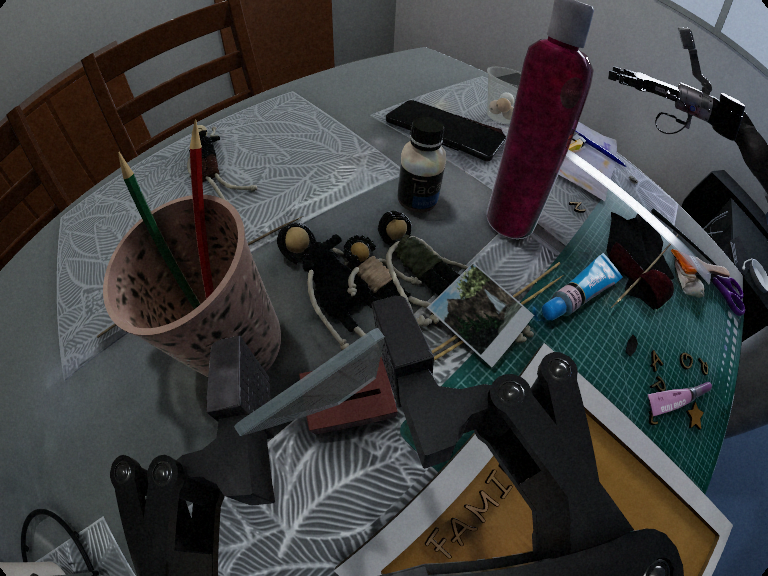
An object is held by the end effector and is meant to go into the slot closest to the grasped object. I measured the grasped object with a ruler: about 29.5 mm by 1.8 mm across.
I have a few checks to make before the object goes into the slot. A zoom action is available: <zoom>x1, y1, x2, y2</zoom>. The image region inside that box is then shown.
<zoom>270, 310, 430, 470</zoom>
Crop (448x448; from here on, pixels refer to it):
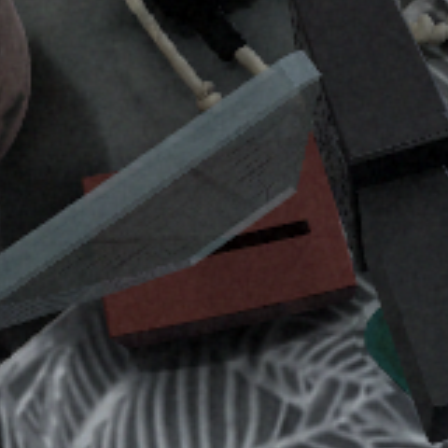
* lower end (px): [242, 225]
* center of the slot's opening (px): [245, 240]
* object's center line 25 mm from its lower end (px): [237, 225]
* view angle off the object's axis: 3 deg
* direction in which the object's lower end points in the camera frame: [-0.03, 0.31, 0.95]
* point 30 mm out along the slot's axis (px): [238, 210]
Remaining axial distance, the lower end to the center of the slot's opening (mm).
Hard to tell from nearly end-on: about 0 to 14 mm. A side view would help.
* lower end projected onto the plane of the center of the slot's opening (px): [243, 230]
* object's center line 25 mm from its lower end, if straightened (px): [237, 198]
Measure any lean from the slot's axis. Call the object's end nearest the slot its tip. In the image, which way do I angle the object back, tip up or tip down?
Tip down
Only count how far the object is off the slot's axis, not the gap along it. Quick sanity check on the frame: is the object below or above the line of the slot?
Above
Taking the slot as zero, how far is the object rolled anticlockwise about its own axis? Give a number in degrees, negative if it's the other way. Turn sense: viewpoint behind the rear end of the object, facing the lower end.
23
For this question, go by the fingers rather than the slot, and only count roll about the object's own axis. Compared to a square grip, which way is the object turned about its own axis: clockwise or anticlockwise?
anticlockwise
